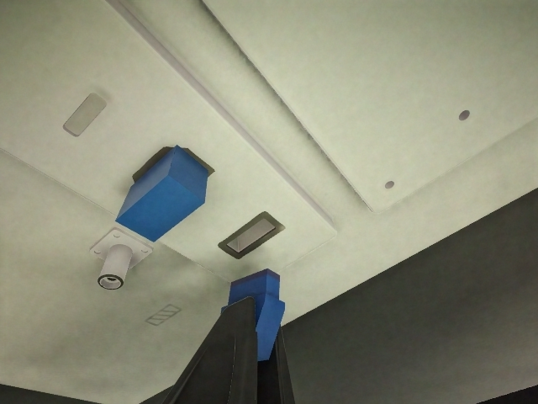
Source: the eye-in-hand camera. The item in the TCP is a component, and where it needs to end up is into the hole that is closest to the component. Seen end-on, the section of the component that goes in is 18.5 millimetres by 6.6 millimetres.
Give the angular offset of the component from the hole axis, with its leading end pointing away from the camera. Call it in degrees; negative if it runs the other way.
-11

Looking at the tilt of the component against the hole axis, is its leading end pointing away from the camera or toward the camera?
toward

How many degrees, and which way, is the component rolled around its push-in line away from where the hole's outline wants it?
4° counterclockwise.

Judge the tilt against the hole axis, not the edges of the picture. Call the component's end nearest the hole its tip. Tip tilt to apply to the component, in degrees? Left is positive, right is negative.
+11°

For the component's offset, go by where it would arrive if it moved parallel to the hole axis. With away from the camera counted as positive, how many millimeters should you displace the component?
-7.9 mm

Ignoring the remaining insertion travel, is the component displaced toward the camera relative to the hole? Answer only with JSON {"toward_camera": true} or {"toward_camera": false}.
{"toward_camera": false}
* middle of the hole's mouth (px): (250, 236)
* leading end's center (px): (254, 278)
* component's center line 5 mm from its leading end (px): (253, 292)
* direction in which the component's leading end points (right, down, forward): [0.06, -0.77, 0.64]
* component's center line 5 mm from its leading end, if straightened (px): (256, 290)
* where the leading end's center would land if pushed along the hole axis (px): (251, 251)
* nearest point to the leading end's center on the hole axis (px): (253, 264)
